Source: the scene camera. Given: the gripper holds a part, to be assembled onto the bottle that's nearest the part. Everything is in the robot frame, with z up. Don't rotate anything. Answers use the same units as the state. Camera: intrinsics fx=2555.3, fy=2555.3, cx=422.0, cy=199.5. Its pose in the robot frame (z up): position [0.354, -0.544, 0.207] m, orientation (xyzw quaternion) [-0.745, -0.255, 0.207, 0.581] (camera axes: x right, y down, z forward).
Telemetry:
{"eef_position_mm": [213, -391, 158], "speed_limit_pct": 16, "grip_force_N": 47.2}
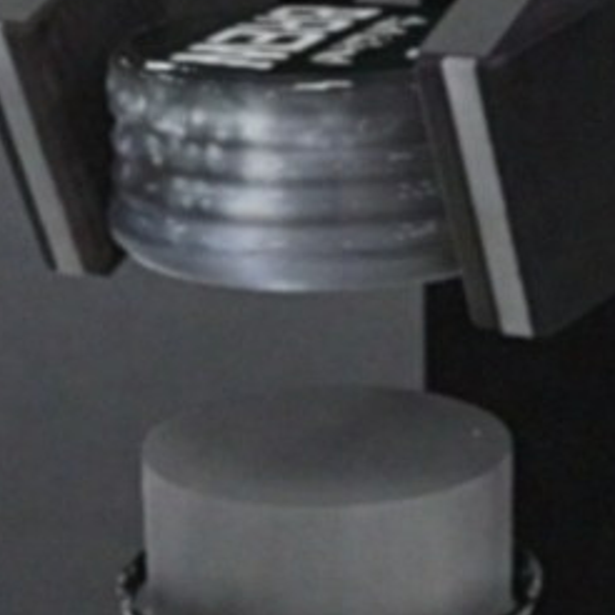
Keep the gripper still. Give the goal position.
[213, -391, 158]
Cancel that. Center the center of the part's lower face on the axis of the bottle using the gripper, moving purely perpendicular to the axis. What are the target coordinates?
[211, -390, 158]
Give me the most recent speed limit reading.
16%
